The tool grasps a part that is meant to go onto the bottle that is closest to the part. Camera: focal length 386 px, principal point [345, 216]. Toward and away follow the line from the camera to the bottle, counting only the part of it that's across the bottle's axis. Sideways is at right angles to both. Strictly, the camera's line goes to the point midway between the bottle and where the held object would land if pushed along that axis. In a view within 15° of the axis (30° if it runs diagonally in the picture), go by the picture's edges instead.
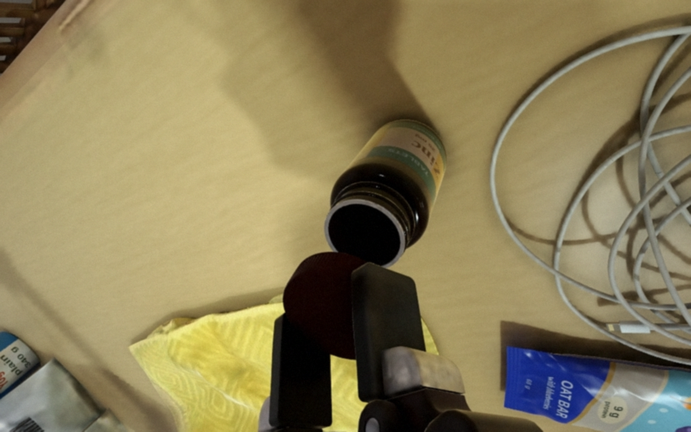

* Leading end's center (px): [346, 297]
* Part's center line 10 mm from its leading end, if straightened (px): [336, 317]

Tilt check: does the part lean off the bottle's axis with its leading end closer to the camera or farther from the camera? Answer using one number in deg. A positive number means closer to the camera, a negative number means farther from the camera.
0.9
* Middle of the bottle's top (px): [362, 237]
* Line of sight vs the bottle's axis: 39.0°

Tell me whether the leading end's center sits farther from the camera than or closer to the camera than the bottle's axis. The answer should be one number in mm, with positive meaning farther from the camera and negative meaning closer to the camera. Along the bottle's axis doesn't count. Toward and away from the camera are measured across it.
4.3

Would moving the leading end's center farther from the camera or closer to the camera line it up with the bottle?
Closer
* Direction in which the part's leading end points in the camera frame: [0.35, -0.52, 0.78]
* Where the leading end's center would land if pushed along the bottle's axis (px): [370, 250]
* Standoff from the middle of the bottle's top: 29.8 mm
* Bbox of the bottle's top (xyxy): [323, 200, 404, 271]
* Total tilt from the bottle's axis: 1.0°
